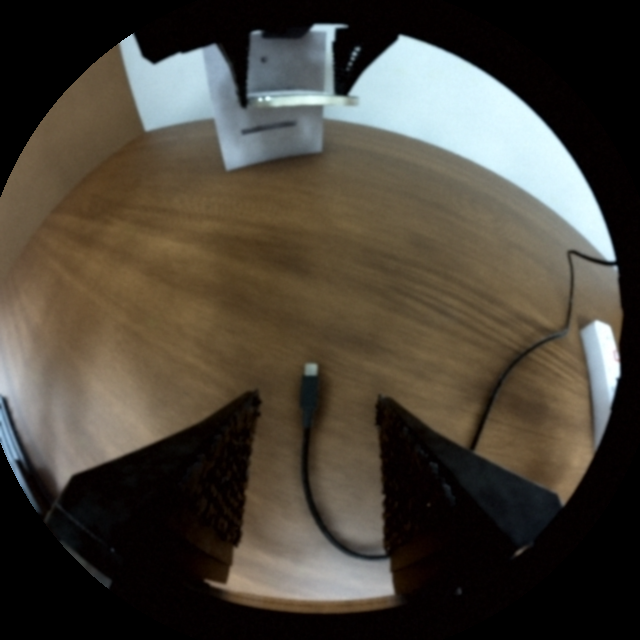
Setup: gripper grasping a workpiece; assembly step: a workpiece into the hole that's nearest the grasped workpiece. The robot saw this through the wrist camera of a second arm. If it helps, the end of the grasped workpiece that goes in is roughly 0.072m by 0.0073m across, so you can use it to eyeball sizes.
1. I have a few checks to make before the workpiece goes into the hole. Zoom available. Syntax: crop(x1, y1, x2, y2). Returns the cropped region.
crop(180, 60, 320, 200)
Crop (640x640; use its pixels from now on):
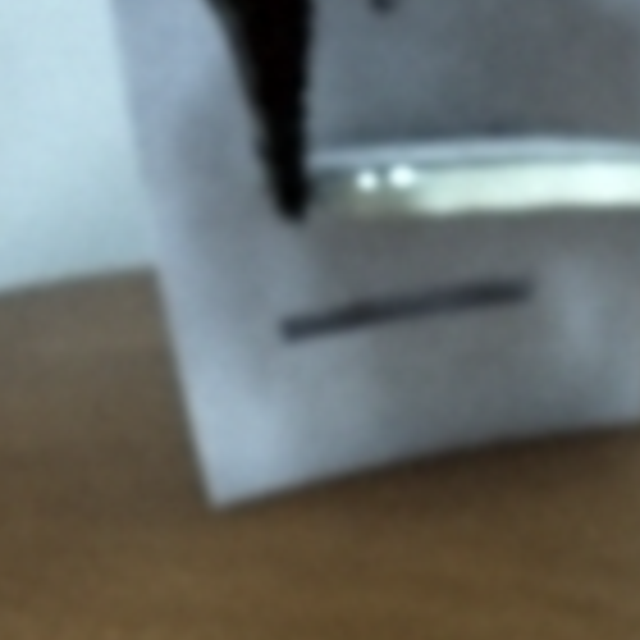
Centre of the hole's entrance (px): [396, 155]
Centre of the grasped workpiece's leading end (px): [390, 155]
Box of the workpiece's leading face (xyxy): [266, 136, 510, 184]
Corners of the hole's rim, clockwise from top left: [255, 166], [531, 126], [531, 154], [259, 195]
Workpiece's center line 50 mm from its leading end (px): [431, 158]
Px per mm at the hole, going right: 3.8
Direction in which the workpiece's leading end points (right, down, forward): [-0.37, -0.79, 0.49]
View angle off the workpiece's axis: 11 degrees

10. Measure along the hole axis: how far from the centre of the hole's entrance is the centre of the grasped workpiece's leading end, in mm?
Can't tell exactly when looking along the axis: probably 0 to 19 mm. A side view would settle it.
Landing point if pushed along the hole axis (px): [390, 155]
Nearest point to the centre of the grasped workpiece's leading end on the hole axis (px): [396, 156]

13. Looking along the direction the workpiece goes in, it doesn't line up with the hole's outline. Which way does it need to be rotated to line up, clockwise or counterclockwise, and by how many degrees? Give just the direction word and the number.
counterclockwise 3

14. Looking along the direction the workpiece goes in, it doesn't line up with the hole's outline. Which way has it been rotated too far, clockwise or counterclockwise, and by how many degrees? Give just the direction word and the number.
clockwise 3

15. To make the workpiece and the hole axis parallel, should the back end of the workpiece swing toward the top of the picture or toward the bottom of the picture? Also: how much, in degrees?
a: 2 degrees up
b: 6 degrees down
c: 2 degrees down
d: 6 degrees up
b

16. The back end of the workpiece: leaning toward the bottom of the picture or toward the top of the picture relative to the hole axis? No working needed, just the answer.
Up

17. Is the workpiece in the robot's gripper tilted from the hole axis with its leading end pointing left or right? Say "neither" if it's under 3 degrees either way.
neither

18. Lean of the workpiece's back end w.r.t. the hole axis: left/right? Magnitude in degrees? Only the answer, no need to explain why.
Right, 1 degree
